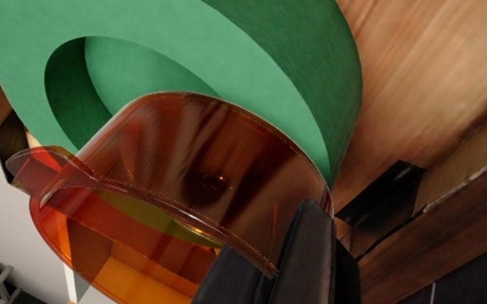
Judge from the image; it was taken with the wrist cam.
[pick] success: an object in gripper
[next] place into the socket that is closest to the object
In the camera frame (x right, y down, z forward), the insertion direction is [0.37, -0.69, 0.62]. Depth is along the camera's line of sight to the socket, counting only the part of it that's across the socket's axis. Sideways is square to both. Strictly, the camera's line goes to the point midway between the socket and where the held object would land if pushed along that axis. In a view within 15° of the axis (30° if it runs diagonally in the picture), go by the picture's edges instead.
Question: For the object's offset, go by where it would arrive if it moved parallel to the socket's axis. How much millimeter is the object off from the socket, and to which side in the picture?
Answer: 26.7 mm to the right
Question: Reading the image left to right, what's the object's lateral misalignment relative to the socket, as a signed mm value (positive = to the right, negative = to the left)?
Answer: +26.7 mm
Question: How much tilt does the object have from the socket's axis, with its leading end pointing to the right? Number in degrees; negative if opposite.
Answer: -0.6
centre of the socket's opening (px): (150, 142)
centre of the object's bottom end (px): (220, 181)
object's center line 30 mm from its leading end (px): (178, 256)
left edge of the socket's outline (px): (44, 73)
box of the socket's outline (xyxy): [44, 36, 262, 218]
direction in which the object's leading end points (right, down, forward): [0.36, -0.69, 0.63]
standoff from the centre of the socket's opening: 2.2 mm
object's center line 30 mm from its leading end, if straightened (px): (177, 256)
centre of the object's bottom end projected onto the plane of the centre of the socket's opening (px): (222, 176)
